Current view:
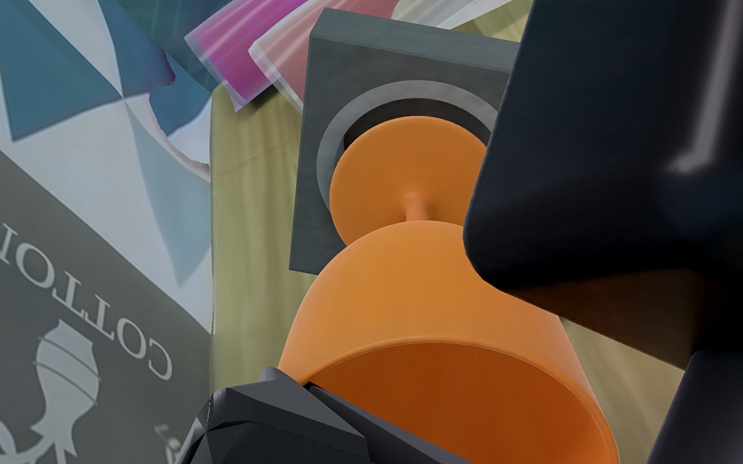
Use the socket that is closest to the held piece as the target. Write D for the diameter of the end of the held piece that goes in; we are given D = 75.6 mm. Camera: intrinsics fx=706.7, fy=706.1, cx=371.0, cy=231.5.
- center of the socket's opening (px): x=418, y=177
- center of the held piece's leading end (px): x=416, y=199
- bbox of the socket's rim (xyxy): [333, 98, 506, 247]
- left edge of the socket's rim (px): x=333, y=166
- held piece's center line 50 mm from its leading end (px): x=418, y=251
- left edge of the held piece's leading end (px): x=330, y=190
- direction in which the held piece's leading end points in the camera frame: [0.04, -0.43, 0.90]
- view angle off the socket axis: 31 degrees
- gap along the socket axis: 13.3 mm
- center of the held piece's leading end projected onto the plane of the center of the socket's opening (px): x=418, y=183
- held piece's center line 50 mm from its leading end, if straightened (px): x=406, y=270
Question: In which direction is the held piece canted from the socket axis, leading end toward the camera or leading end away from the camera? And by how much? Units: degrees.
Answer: away, 10 degrees
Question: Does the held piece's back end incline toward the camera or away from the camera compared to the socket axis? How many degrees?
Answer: toward, 10 degrees
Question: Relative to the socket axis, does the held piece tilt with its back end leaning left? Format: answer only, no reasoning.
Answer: no
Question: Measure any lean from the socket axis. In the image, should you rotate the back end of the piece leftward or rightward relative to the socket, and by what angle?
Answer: Leftward, 4°
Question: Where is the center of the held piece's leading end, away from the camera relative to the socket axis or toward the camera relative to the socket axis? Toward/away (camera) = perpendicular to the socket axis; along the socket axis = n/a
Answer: away
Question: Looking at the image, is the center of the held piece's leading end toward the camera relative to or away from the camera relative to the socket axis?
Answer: away
